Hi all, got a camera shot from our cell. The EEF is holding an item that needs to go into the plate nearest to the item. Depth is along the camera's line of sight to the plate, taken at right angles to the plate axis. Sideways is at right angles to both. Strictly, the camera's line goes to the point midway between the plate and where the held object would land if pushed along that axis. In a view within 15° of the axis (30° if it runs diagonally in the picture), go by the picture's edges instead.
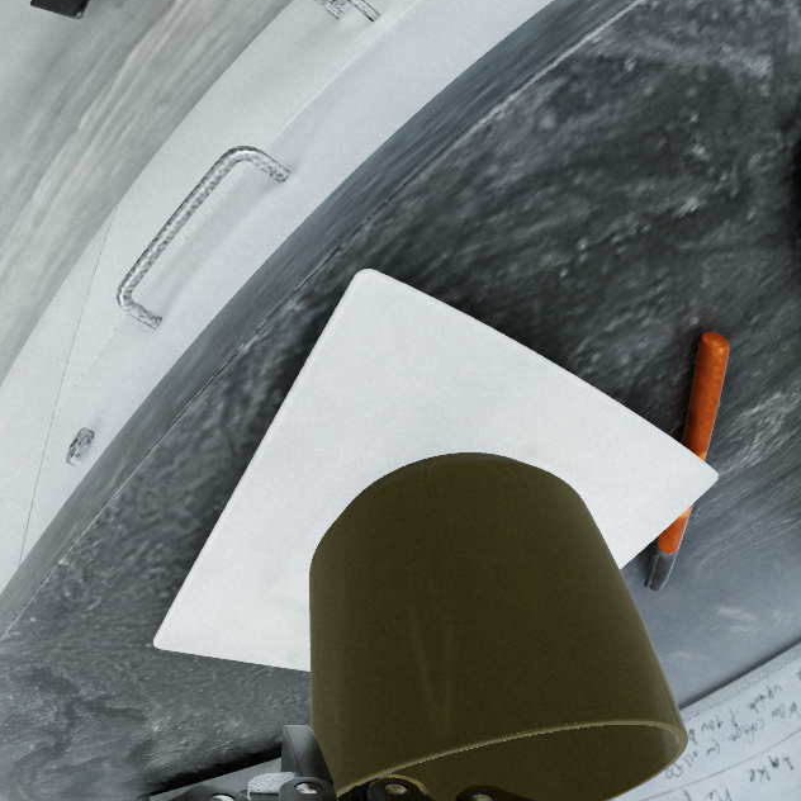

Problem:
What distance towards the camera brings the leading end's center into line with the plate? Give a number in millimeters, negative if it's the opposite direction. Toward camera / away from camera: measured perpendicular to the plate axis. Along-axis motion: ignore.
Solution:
-26.8
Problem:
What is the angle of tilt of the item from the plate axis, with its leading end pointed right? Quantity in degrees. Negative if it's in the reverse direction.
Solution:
3
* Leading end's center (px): (445, 535)
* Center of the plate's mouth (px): (449, 555)
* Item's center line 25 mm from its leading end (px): (461, 595)
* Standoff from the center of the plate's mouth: 11.2 mm
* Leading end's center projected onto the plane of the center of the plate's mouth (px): (437, 512)
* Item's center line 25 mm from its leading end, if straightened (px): (465, 593)
